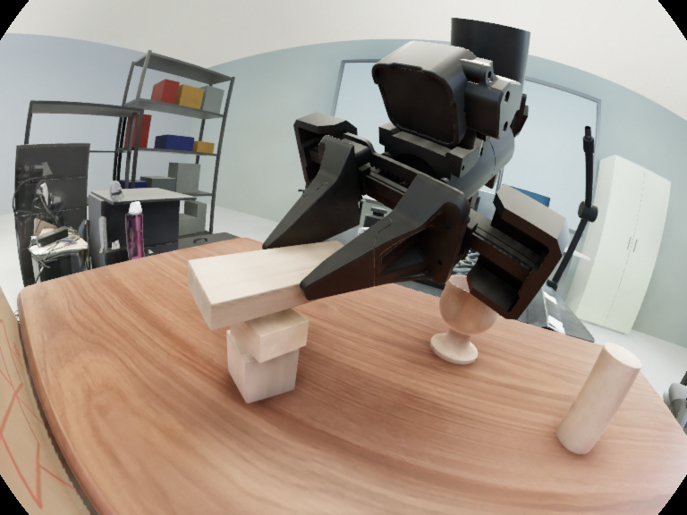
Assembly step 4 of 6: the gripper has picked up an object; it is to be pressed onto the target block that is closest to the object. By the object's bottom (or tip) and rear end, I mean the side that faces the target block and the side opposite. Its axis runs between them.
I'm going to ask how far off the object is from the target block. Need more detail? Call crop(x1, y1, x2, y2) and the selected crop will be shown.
crop(140, 170, 440, 470)
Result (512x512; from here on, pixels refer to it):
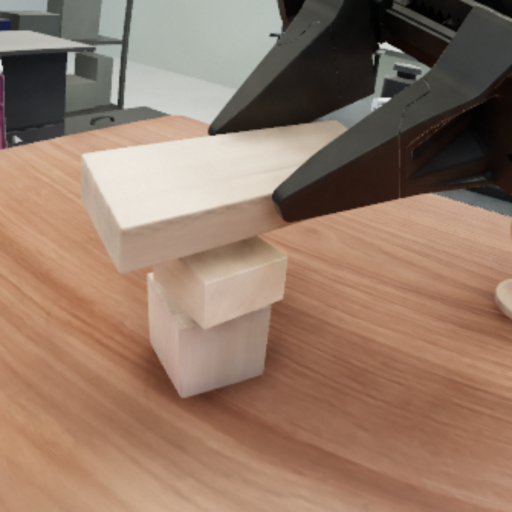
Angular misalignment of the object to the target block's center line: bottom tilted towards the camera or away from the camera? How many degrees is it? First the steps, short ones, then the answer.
If it were straight, the object would be seen about 66° from end-on
It's seen about 54° from end-on
Its rear end leans 66 - 54 = 12° towards the camera, so its bottom points away from the camera
Answer: Away, 12°
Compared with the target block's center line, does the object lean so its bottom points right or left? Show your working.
Bottom at (245, 200)
10 mm back along its center line: (252, 172)
If it were straight, that would be at (248, 168)
The difference has a component of 3.7 px right
At about 3.55 px/mm, that's 3.7 / 3.55 = 1.0 mm
Its rear end leans asin(1.0 / 10) = 6° that way, so its bottom points left
Answer: Left
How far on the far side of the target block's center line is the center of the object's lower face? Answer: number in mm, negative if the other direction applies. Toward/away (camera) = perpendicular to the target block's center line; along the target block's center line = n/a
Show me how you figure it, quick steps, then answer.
Bottom at (245, 200), target block at (218, 244)
Gap along the axis ≈ 11.4 mm
Pushed straight on, it lands at (241, 234)
Its miss has a component of 12.1 px away from the camera
Scale that way ≈ 1.63 px/mm
Offset = 12.1 / 1.63 = 7.4 mm
Answer: 7.4
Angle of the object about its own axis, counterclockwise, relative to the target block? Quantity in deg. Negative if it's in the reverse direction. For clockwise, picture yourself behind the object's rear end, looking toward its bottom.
-1
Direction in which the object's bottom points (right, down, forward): [-0.31, 0.84, 0.45]
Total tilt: 14°
